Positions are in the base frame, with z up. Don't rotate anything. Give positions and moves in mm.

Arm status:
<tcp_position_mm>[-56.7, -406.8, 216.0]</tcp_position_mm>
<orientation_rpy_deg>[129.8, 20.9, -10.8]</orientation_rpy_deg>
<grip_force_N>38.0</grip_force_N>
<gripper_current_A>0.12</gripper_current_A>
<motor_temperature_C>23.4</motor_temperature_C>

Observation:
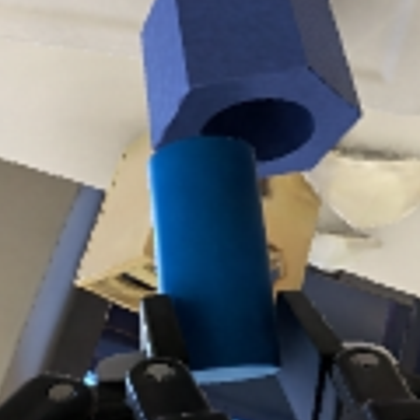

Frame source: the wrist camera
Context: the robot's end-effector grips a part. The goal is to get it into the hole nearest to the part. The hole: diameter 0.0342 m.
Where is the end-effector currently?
[-56.7, -406.8, 216.0]
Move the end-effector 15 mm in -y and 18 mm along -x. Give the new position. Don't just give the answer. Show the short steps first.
Now at [-56.7, -406.8, 216.0]
Move by [-18.0, -15.0, 0.0]
x: -56.7 - 18.0 = -74.7
y: -406.8 - 15.0 = -421.8
z: 216.0 + 0.0 = 216.0
=> [-74.7, -421.8, 216.0]
